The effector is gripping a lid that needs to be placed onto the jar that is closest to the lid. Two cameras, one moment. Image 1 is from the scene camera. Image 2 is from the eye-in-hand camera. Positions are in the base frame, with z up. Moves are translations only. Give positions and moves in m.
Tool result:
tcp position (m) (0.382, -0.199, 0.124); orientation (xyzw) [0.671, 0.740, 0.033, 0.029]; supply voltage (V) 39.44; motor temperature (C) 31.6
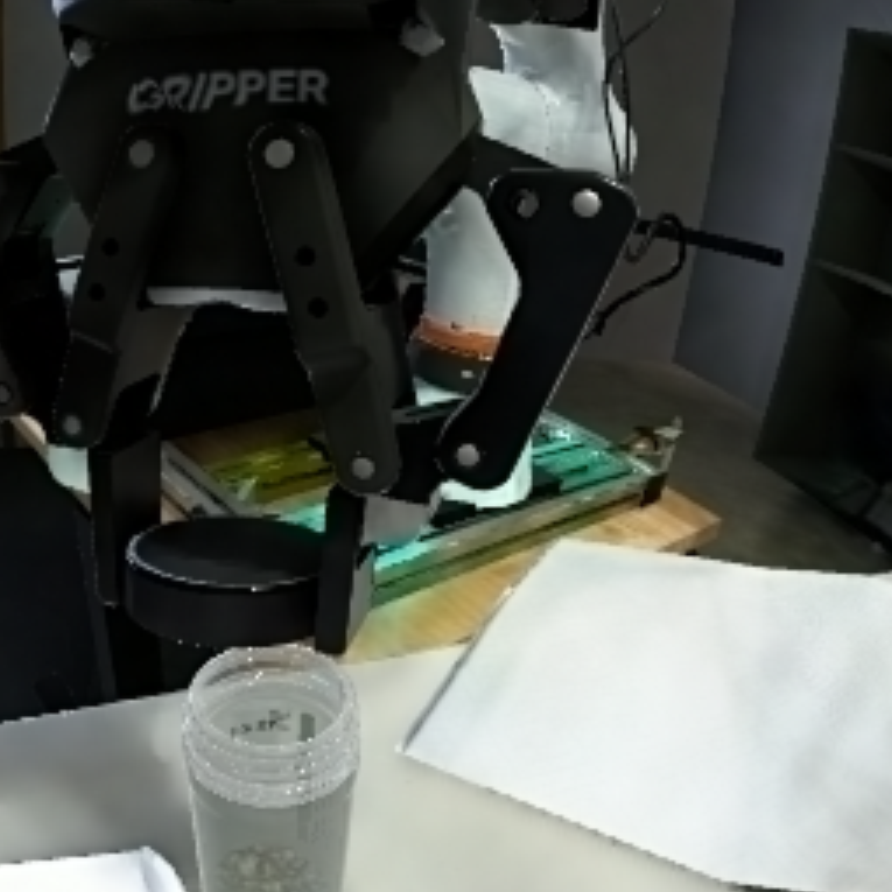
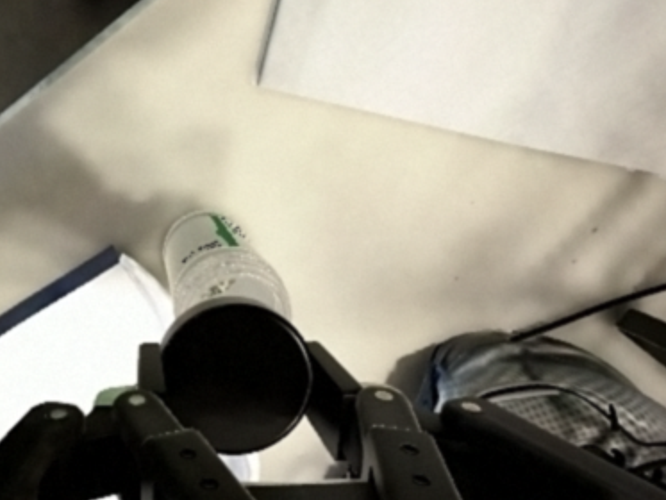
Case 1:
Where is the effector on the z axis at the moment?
0.124
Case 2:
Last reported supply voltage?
39.44 V
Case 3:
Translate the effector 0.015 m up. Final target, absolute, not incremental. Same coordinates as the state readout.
(0.382, -0.199, 0.139)
